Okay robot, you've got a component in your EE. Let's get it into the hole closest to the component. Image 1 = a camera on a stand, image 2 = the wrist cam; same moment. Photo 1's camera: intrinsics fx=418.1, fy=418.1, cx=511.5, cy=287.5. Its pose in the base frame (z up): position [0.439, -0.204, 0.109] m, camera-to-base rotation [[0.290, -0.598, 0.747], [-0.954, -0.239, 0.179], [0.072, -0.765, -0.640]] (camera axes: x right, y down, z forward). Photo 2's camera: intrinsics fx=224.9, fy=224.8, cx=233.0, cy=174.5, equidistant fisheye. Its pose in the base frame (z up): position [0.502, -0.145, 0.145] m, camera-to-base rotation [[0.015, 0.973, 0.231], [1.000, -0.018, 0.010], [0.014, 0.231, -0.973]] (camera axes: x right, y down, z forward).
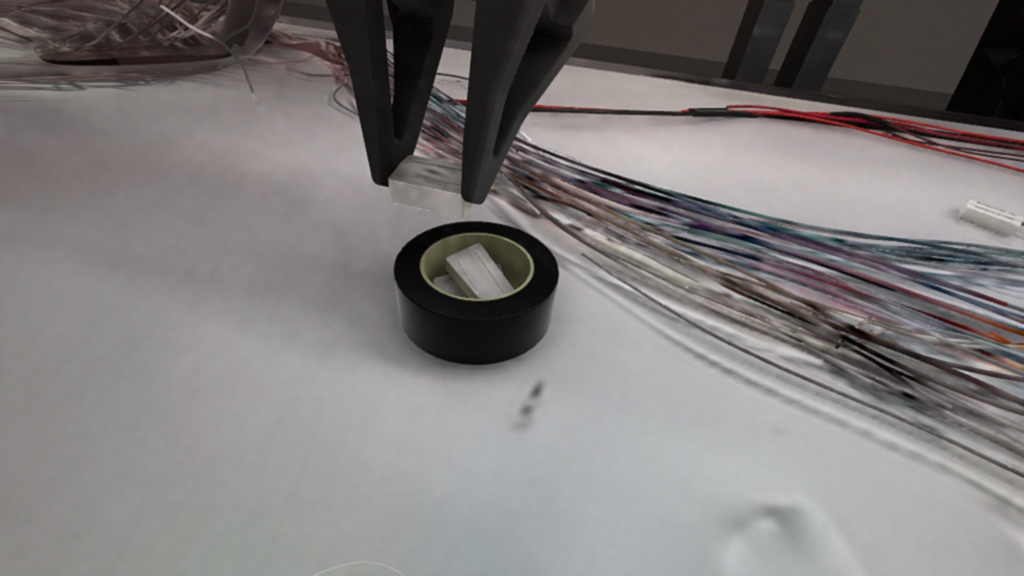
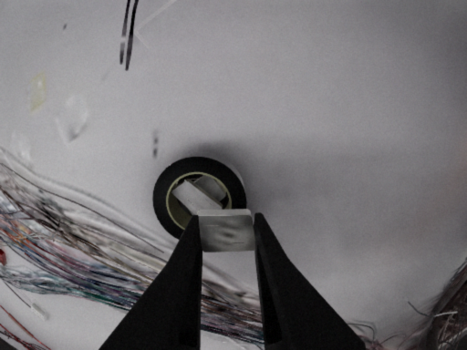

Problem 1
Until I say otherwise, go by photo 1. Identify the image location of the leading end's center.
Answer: (435, 196)
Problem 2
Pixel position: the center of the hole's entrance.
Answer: (477, 263)
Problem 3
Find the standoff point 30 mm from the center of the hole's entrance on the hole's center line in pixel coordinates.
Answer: (479, 183)
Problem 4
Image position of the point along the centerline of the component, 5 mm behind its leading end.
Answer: (434, 182)
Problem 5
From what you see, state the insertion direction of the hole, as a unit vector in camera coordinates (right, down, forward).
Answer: [-0.07, 0.77, 0.64]
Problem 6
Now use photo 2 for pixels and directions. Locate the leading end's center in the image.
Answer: (227, 226)
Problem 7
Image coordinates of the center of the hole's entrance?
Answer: (198, 204)
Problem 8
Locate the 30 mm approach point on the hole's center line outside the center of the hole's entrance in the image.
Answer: (189, 227)
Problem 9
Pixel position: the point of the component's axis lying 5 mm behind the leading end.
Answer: (227, 231)
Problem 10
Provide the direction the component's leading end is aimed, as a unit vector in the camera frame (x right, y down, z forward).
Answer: [-0.03, -0.22, 0.97]
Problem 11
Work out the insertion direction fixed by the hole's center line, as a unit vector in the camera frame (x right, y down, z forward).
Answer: [-0.01, -0.23, 0.97]
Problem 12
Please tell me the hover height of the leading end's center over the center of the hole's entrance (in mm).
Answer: 19.5 mm
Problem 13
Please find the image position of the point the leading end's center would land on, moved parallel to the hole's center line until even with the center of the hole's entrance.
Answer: (228, 212)
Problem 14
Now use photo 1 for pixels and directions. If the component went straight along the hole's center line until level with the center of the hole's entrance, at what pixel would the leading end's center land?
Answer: (437, 244)
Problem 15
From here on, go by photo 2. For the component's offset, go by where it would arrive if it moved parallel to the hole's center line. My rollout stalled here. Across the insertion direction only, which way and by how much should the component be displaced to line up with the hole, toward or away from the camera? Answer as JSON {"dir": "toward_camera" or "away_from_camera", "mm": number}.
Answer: {"dir": "toward_camera", "mm": 1.0}
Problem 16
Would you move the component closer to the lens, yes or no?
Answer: Yes
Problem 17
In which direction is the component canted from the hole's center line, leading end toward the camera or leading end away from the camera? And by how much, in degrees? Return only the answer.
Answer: away, 1 deg
